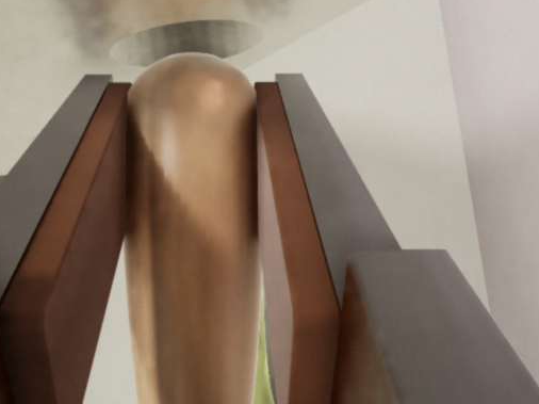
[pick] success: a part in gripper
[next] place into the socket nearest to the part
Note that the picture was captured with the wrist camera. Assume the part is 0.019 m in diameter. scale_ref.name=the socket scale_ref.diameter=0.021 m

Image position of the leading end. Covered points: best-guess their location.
[192, 54]

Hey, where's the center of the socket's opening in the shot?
[187, 46]

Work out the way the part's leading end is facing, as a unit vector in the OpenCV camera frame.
[0.00, -1.00, 0.08]

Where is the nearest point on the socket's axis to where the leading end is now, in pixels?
[188, 54]

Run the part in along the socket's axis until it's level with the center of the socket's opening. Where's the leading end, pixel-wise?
[191, 46]

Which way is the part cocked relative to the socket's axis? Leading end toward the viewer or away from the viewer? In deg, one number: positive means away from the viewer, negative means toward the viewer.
-1

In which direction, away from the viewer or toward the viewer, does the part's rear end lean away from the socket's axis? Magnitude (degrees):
1° away

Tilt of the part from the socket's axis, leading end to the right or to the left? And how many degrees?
7° right

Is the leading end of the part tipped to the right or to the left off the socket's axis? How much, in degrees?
7° right

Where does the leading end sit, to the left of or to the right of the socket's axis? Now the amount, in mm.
1 mm right

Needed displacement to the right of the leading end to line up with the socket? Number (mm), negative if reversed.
-1
